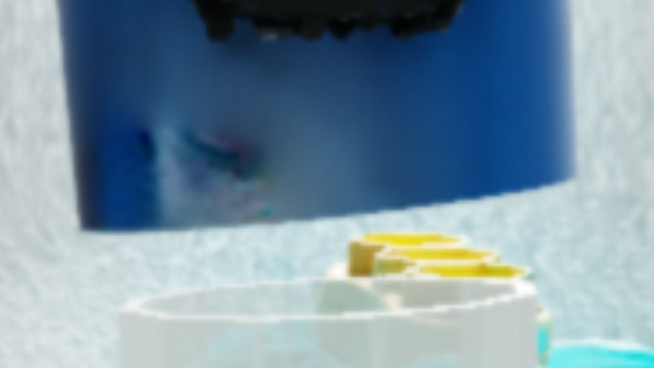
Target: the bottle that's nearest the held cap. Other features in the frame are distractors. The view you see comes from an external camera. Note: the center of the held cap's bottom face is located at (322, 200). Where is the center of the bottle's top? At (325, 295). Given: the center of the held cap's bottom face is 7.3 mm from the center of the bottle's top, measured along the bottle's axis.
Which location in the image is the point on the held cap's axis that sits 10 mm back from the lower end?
(313, 68)
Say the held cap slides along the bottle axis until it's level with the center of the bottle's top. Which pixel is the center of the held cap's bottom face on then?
(324, 295)
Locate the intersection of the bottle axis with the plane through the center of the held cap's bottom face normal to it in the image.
(323, 200)
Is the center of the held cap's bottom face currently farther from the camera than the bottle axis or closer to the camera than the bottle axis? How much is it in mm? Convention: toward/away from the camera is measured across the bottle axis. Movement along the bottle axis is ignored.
Can't tell exactly from this view: somewhere between 1.0 mm closer and 11.0 mm farther. I'd look again from closer, or from another side.
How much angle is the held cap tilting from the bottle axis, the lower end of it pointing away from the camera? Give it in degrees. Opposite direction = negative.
0.9
